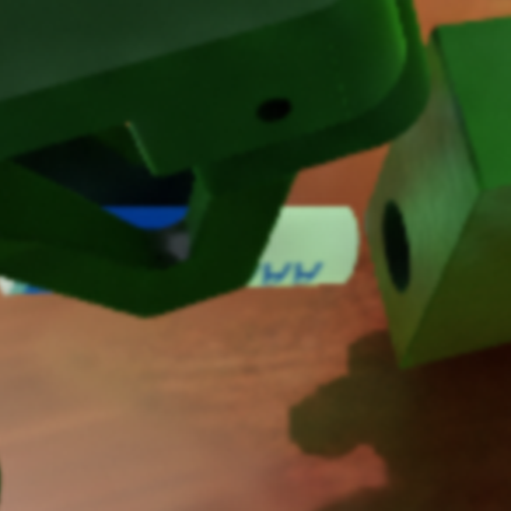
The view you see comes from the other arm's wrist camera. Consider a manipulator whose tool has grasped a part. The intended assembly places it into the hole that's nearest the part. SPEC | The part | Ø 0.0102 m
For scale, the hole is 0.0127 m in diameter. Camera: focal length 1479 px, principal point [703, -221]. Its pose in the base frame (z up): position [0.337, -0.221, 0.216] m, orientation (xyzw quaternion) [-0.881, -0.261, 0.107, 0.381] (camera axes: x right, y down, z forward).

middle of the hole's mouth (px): [396, 246]
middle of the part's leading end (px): [346, 244]
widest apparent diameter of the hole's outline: 95 px
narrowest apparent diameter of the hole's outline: 25 px
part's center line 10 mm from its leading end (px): [276, 245]
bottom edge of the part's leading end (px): [345, 283]
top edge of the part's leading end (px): [347, 206]
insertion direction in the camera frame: [0.87, -0.05, 0.48]
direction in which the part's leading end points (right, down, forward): [0.81, 0.16, 0.56]
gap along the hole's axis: 5.7 mm
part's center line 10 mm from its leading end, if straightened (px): [274, 259]
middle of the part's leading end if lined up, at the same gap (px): [355, 254]
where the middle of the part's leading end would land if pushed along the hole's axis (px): [386, 236]
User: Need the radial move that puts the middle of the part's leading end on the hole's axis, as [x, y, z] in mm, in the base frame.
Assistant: [3.6, -1.4, 2.8]
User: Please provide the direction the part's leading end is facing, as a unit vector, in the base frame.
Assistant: [0.52, 0.69, -0.49]
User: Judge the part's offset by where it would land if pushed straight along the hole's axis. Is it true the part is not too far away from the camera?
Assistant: No
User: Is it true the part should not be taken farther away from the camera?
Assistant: Yes
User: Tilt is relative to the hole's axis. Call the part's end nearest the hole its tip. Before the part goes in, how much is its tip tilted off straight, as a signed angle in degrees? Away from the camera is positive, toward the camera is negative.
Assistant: +10°
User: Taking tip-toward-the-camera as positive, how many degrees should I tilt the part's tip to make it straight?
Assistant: 10 degrees
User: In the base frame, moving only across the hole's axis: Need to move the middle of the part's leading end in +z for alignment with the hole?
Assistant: yes
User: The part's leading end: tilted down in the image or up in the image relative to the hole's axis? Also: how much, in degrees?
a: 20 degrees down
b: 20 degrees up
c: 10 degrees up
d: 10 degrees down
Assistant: d
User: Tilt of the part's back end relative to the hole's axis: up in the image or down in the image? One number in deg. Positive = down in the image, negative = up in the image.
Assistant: -10
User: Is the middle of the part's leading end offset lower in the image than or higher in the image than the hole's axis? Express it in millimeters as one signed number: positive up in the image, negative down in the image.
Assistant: 1.6
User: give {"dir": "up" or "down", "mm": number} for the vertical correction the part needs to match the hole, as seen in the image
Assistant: {"dir": "down", "mm": 1.6}
